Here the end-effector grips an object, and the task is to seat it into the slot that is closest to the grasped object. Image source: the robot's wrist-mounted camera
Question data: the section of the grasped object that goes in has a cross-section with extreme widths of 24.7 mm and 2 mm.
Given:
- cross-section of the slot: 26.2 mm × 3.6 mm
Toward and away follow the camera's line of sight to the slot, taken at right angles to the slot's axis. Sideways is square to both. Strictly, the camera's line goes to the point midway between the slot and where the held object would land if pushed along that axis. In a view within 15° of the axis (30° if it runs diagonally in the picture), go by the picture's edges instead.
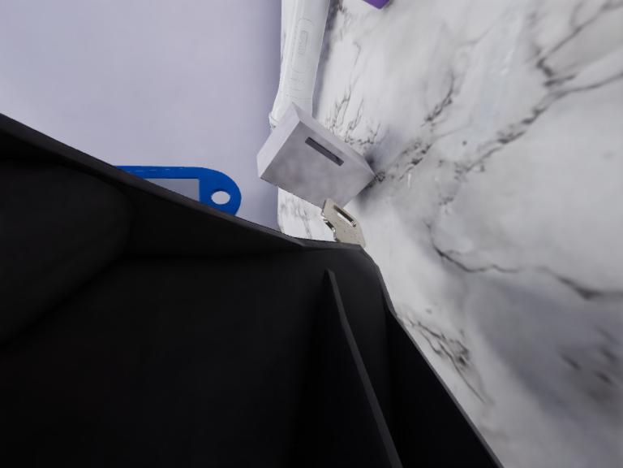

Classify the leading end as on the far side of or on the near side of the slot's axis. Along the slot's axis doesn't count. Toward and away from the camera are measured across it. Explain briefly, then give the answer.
Leading end at (342, 210), slot at (325, 152)
Gap along the axis ≈ 33.4 mm
Pushed straight in, it lands at (326, 171)
Its miss has a component of 17.3 px to the far side
Scale that way ≈ 1.53 px/mm
Offset = 17.3 / 1.53 = 11.3 mm
So: far side
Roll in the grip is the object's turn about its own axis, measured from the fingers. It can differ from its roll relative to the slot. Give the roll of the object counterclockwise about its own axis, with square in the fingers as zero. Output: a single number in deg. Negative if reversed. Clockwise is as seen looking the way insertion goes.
-1
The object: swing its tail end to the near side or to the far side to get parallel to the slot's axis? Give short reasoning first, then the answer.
Leading end at (342, 210)
20 mm back along its center line: (344, 236)
If it were straight, that would be at (356, 241)
The difference has a component of 7.6 px to the near side
At about 1.43 px/mm, that's 7.6 / 1.43 = 5.3 mm
Its tail end leans asin(5.3 / 20) = 15° that way, so its leading end points to the far side
So: far side
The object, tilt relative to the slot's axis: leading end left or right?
right
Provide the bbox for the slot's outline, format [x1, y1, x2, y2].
[304, 136, 344, 166]
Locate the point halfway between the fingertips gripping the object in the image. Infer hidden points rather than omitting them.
(339, 245)
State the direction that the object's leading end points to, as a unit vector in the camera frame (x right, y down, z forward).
[0.06, -0.61, 0.79]
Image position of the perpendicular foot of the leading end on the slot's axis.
(343, 190)
